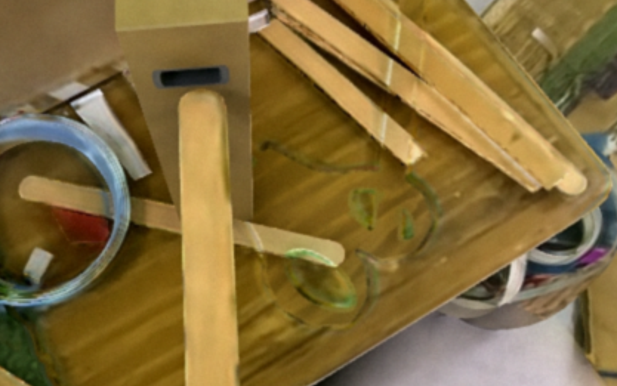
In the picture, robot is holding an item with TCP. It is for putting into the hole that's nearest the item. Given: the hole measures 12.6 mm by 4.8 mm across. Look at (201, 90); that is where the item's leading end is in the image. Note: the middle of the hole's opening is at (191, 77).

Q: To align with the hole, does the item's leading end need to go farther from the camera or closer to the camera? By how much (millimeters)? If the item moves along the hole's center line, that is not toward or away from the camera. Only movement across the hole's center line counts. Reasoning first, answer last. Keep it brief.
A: Leading end at (201, 90), hole at (191, 77)
Gap along the axis ≈ 3.5 mm
Pushed straight in, it lands at (201, 75)
Its miss has a component of 1.8 px closer to the camera
Scale that way ≈ 3.21 px/mm
Offset = 1.8 / 3.21 = 0.6 mm
Answer: farther, 0.6 mm
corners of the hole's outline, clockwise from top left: (158, 71), (220, 67), (222, 82), (162, 87)
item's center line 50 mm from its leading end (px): (210, 330)
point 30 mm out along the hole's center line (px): (194, 212)
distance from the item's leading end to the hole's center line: 2.2 mm
